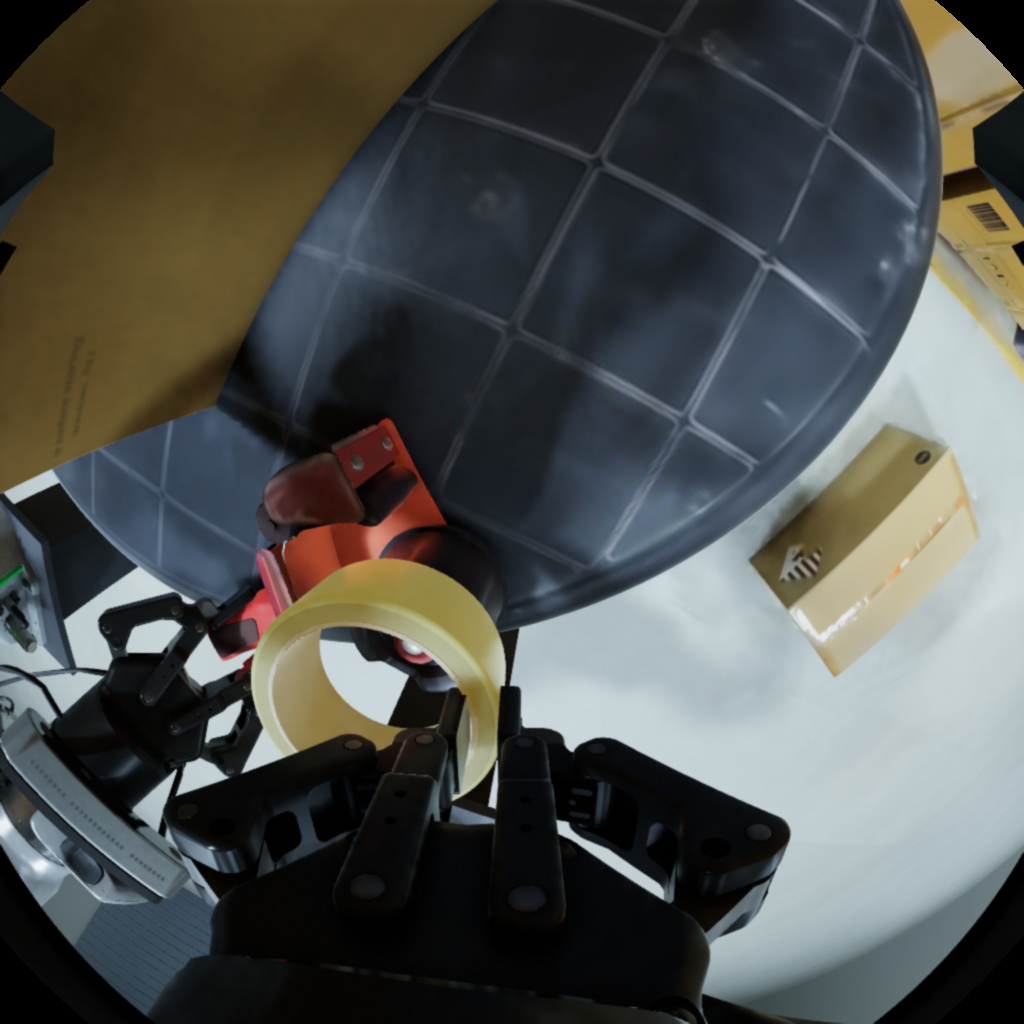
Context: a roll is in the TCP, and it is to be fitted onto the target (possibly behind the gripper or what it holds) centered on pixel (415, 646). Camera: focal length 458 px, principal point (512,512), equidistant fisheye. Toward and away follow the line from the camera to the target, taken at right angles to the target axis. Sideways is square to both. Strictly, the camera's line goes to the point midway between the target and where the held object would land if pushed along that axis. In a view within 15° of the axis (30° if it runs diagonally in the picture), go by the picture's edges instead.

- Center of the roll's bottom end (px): (397,661)
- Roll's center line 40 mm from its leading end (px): (373,708)
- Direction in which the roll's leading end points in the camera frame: [0.01, -0.16, 0.99]
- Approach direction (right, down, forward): [0.11, -0.36, 0.93]
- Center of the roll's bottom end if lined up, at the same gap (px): (404,669)

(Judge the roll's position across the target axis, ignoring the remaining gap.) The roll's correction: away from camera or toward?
Away from the camera.

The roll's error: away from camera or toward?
Toward the camera.

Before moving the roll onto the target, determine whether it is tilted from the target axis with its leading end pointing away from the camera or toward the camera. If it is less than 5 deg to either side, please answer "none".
Away

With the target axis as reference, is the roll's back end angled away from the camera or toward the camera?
Toward
